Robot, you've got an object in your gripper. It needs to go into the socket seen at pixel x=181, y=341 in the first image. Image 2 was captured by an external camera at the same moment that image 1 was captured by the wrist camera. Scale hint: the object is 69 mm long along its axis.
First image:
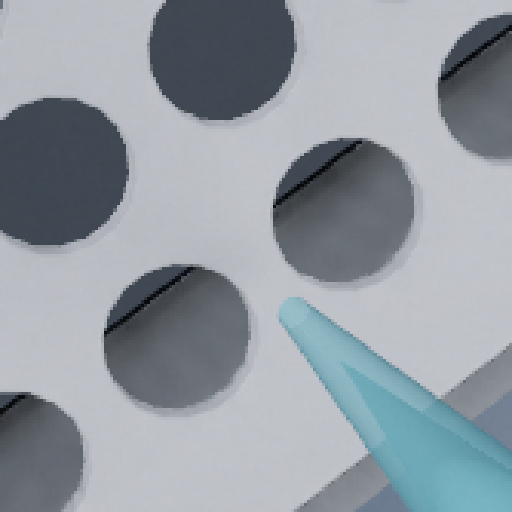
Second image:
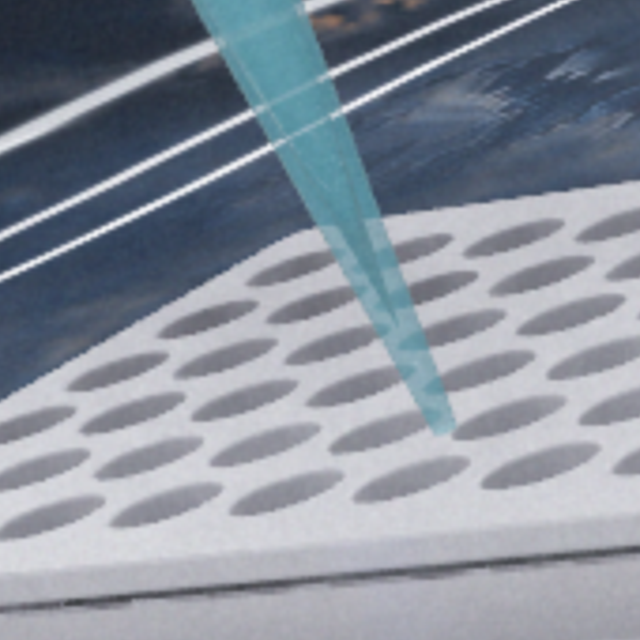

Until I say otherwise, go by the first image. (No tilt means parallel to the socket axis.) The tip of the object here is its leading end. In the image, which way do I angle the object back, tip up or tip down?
Tip down
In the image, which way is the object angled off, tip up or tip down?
Tip up
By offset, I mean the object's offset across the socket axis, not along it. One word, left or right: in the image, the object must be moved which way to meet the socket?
left
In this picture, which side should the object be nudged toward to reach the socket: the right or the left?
It should be nudged toward the left.
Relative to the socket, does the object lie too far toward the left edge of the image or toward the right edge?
It lies too far toward the right edge.
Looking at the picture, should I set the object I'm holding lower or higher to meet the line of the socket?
lower
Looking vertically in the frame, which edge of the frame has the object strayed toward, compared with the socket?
The top edge
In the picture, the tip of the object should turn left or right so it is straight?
right
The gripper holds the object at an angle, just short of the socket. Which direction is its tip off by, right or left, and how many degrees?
Left, 7 degrees
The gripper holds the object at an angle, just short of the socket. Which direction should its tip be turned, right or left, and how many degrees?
Right, 7 degrees
